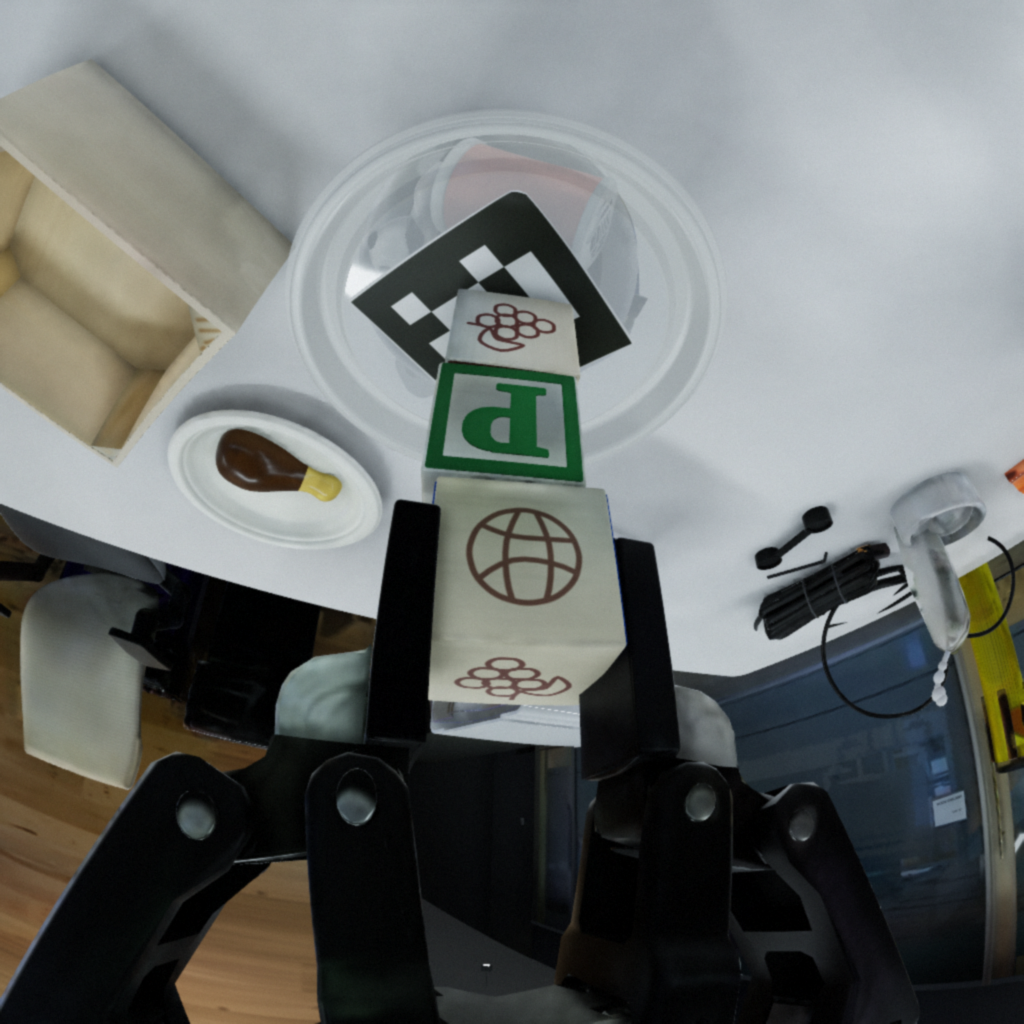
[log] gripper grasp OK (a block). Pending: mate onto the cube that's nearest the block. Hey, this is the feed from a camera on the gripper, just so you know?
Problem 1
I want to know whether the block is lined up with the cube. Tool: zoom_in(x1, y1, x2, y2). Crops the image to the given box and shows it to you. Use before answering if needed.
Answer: zoom_in(250, 370, 650, 770)
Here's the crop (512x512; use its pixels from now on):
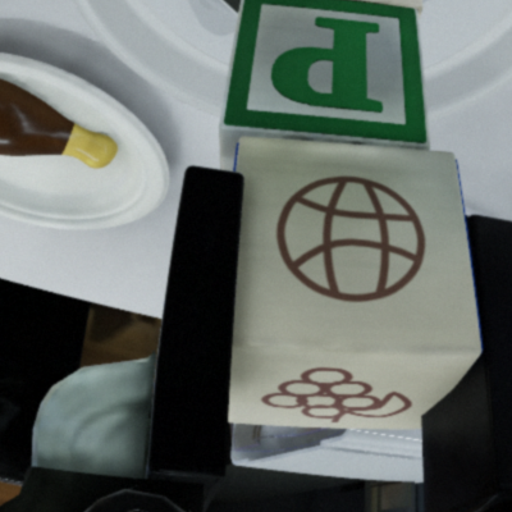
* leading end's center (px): [336, 207]
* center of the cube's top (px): [315, 194]
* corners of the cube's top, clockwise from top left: [216, 126], [433, 146], [391, 245], [221, 232]
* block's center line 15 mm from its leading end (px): [336, 296]
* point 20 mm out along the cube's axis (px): [310, 315]
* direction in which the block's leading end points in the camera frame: [0.00, -0.78, 0.62]
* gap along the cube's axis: 3.3 mm
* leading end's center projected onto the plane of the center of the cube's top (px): [337, 188]
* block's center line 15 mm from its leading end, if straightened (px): [334, 300]

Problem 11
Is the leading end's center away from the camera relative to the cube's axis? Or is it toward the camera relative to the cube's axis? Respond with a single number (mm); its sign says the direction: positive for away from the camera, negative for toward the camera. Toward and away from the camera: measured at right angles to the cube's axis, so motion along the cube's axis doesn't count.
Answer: -1.8

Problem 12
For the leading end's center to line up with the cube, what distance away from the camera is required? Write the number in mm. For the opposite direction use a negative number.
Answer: 1.8

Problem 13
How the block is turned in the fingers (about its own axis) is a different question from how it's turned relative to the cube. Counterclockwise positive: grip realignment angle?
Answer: -8°

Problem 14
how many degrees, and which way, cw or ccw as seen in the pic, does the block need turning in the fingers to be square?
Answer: 8° cw

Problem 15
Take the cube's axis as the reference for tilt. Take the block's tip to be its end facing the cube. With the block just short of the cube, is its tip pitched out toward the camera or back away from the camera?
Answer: Back away from the camera

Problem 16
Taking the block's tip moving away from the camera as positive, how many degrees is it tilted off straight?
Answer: 5°

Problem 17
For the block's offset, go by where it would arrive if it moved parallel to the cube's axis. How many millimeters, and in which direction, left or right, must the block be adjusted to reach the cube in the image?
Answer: 3.3 mm, left

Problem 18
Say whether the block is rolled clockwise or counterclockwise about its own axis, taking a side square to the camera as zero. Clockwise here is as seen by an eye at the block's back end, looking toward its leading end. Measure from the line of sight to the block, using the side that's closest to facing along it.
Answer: clockwise
